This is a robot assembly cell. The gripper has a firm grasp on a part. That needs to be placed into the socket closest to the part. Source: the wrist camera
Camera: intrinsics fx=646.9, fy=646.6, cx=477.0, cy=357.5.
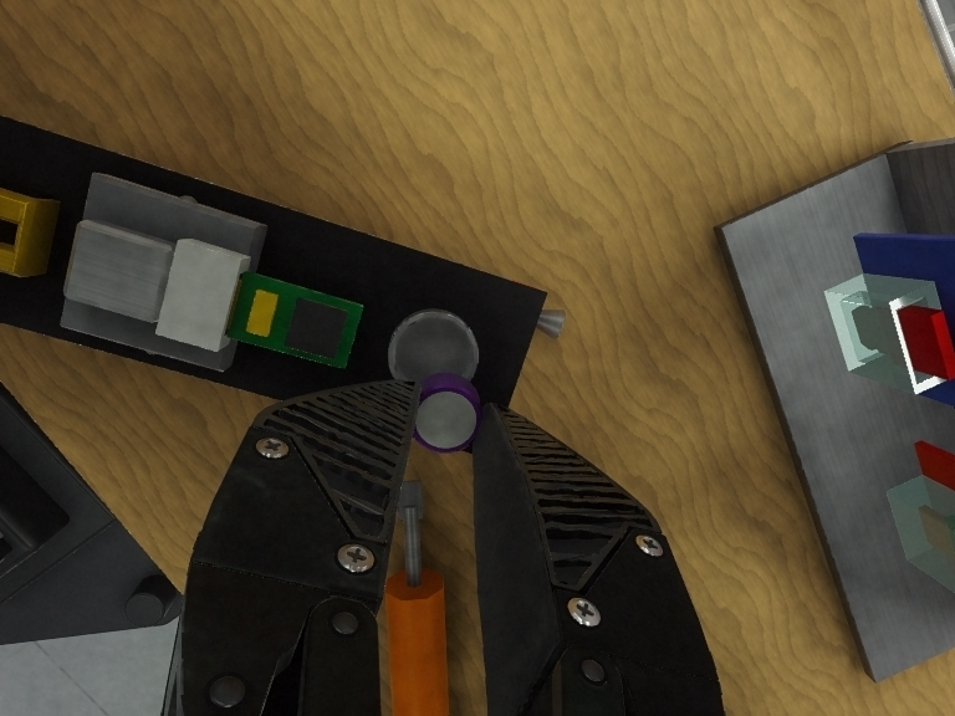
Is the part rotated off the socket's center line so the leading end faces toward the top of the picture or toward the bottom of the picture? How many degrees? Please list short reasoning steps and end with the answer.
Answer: Leading end at (444, 405)
10 mm back along its center line: (446, 420)
If it were straight, that would be at (446, 416)
The difference has a component of 3.5 px toward the bottom of the picture
At about 4.0 px/mm, that's 3.5 / 4.0 = 0.9 mm
Its tail end leans asin(0.9 / 10) = 5° that way, so its leading end points toward the top of the picture
Final answer: up, 5°
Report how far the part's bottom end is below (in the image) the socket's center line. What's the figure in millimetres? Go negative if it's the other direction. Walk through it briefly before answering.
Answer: Leading end at (444, 405), socket at (433, 356)
Gap along the axis ≈ 1.7 mm
Pushed straight in, it lands at (444, 403)
Its miss has a component of 46.9 px toward the bottom of the picture
Scale that way ≈ 3.81 px/mm
Offset = 46.9 / 3.81 = 12.3 mm
Final answer: +12.3
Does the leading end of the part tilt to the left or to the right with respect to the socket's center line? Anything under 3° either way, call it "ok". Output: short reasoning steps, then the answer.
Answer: Leading end at (444, 405)
10 mm back along its center line: (446, 420)
If it were straight, that would be at (446, 416)
The difference has a component of 0.9 px to the left
At about 4.17 px/mm, that's 0.9 / 4.17 = 0.2 mm
Its tail end leans asin(0.2 / 10) = 1° that way, so its leading end points to the right
Final answer: ok
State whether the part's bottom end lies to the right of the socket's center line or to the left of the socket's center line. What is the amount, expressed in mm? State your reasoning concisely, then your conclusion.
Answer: Leading end at (444, 405), socket at (433, 356)
Gap along the axis ≈ 1.7 mm
Pushed straight in, it lands at (444, 403)
Its miss has a component of 10.4 px to the right
Scale that way ≈ 3.93 px/mm
Offset = 10.4 / 3.93 = 2.6 mm
Final answer: right, 2.6 mm
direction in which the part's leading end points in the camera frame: [-0.08, -0.29, 0.95]
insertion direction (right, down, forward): [-0.10, -0.21, 0.97]
